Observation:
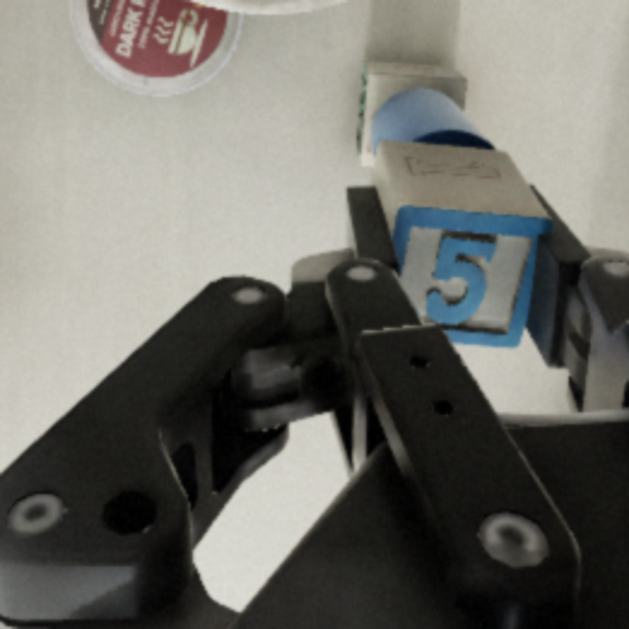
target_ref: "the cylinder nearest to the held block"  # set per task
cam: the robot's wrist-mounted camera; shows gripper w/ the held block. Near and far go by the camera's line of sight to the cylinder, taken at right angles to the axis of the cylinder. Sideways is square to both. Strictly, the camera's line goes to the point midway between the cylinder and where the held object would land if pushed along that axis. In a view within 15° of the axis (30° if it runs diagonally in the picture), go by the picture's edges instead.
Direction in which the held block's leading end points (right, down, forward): [0.02, -0.38, 0.92]
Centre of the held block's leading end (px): (432, 204)
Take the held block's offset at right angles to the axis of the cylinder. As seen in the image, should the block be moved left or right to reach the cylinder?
Right
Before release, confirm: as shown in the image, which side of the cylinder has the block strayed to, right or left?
Left
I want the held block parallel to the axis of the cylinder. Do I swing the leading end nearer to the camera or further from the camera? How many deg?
Further, 11°
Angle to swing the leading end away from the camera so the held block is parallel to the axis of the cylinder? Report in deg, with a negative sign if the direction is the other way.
11
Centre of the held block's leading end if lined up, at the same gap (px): (452, 198)
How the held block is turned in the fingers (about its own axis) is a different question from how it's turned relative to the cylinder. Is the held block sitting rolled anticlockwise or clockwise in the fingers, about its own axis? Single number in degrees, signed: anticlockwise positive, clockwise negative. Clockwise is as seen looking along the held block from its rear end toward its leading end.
-7
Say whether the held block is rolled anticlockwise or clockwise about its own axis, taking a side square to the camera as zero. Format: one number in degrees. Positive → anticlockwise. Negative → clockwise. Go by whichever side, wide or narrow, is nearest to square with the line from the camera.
-29
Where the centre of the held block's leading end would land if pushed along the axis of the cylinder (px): (429, 198)
